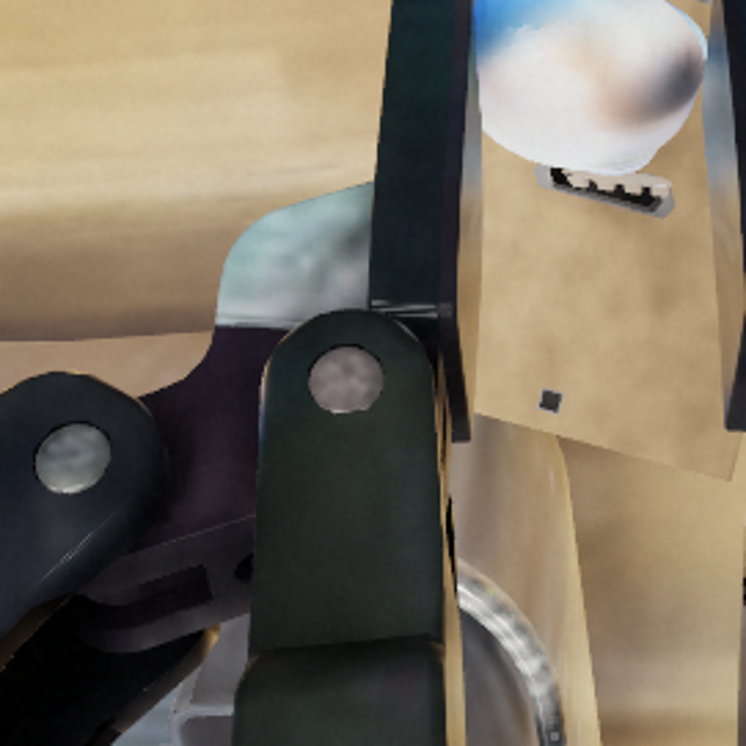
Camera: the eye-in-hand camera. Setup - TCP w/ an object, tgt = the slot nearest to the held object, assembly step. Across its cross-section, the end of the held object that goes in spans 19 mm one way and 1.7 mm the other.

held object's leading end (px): (620, 187)
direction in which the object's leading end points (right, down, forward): [0.12, 0.18, 0.98]
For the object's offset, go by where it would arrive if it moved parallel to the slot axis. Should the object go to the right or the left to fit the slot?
It should go to the left.
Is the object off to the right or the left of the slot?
It's off to the right.
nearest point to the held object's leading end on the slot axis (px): (605, 189)
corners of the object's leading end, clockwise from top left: (572, 177), (668, 188), (667, 197), (571, 186)
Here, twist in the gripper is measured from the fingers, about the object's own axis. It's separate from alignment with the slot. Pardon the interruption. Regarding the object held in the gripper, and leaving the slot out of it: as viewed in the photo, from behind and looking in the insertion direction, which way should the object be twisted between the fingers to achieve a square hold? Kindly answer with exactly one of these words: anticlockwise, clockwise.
anticlockwise
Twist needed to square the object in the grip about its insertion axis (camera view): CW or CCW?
CCW
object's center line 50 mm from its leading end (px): (610, 155)
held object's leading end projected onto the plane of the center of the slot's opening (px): (618, 185)
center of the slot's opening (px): (604, 187)
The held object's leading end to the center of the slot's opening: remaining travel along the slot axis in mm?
Unclear when looking along the axis: about 0 to 19 mm. A side view would help.
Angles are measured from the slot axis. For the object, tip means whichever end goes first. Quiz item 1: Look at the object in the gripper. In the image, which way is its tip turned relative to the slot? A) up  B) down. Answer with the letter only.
B
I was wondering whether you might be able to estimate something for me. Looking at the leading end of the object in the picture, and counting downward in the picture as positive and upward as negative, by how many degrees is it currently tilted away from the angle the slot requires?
+8°
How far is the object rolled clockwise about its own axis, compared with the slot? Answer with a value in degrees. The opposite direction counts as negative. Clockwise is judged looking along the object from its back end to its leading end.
-8
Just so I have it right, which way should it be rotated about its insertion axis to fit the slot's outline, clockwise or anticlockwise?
Clockwise
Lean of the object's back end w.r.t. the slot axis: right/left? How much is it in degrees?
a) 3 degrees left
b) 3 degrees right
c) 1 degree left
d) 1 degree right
a
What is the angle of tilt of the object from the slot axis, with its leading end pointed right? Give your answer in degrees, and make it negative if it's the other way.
+3
